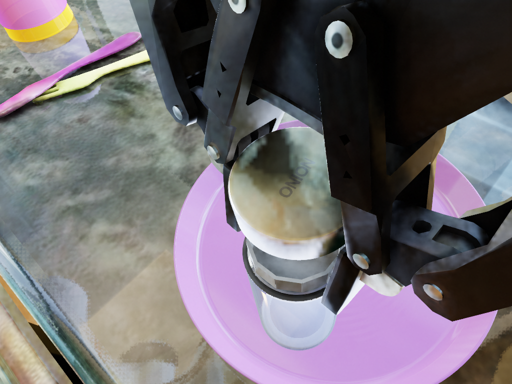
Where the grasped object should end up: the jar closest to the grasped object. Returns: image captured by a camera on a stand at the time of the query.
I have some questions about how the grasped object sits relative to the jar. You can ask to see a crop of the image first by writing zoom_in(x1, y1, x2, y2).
zoom_in(190, 110, 410, 330)
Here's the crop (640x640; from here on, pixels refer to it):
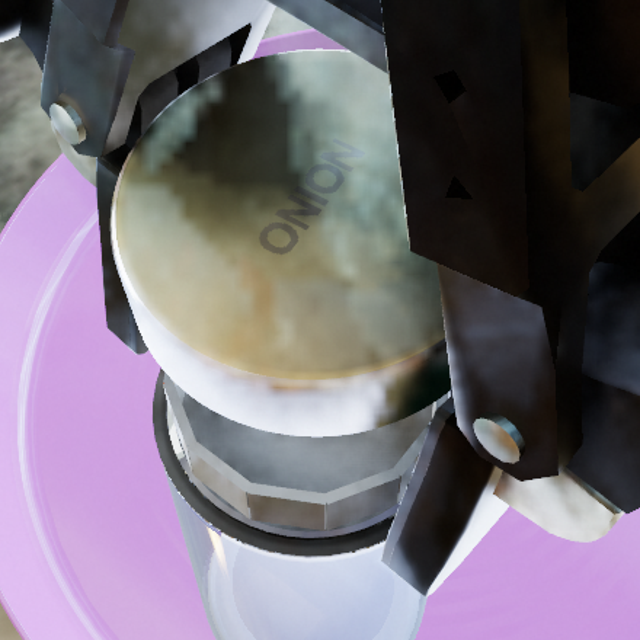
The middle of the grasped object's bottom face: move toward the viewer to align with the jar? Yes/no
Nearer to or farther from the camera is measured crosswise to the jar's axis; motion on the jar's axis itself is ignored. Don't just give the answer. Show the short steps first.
Lower end at (315, 261), jar at (306, 367)
Gap along the axis ≈ 22.3 mm
Pushed straight on, it lands at (316, 356)
Its miss has a component of 11.5 px away from the viewer
Scale that way ≈ 6.72 px/mm
Offset = 11.5 / 6.72 = 1.7 mm
So: yes
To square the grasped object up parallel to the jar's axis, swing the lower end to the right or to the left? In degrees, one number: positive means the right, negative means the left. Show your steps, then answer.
Lower end at (315, 261)
10 mm back along its center line: (311, 212)
If it were straight, that would be at (314, 209)
The difference has a component of 3.0 px to the left
At about 9.34 px/mm, that's 3.0 / 9.34 = 0.3 mm
Its back end leans asin(0.3 / 10) = 2° that way, so its lower end points to the right
So: -2
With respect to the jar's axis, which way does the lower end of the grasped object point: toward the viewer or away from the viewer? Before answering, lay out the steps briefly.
Lower end at (315, 261)
10 mm back along its center line: (311, 212)
If it were straight, that would be at (314, 209)
The difference has a component of 3.2 px toward the viewer
At about 7.44 px/mm, that's 3.2 / 7.44 = 0.4 mm
Its back end leans asin(0.4 / 10) = 2° that way, so its lower end points away from the viewer
So: away
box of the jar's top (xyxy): [165, 250, 451, 503]
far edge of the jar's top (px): (304, 250)
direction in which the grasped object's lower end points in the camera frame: [0.13, 0.54, 0.83]
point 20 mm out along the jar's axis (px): (303, 284)
